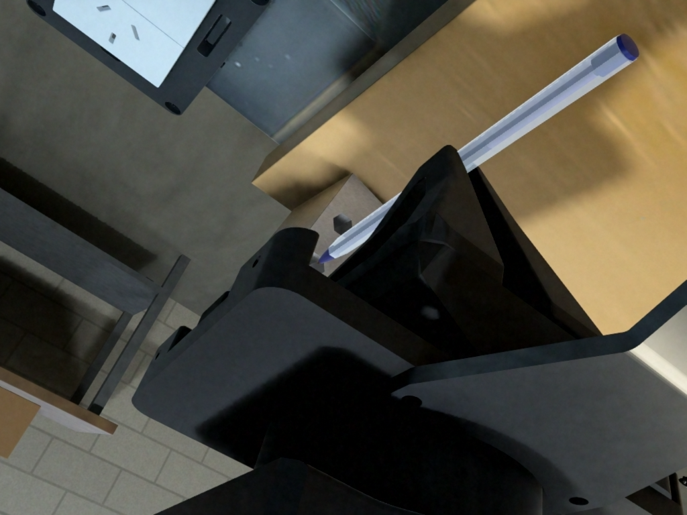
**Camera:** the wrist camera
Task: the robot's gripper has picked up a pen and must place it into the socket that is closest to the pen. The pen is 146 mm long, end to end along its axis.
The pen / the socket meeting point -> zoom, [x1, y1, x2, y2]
[270, 210, 370, 310]
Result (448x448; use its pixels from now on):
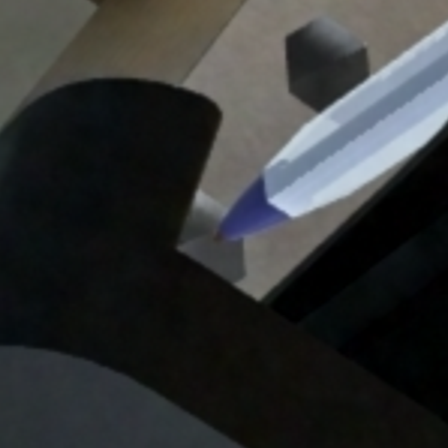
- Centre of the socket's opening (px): (199, 245)
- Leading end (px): (216, 237)
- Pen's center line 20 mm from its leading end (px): (330, 158)
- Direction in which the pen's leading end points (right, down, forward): [-0.53, 0.35, 0.77]
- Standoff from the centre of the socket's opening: 6.7 mm
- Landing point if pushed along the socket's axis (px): (181, 253)

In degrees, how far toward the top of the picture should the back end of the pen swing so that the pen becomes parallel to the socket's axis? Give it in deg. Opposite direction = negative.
-7

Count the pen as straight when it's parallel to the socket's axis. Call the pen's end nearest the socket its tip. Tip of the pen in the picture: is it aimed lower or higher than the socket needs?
lower

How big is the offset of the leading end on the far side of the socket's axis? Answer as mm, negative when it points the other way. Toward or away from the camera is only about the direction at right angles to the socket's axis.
-2.2

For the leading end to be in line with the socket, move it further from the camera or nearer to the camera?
Further

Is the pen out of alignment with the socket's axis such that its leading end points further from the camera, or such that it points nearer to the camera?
Nearer
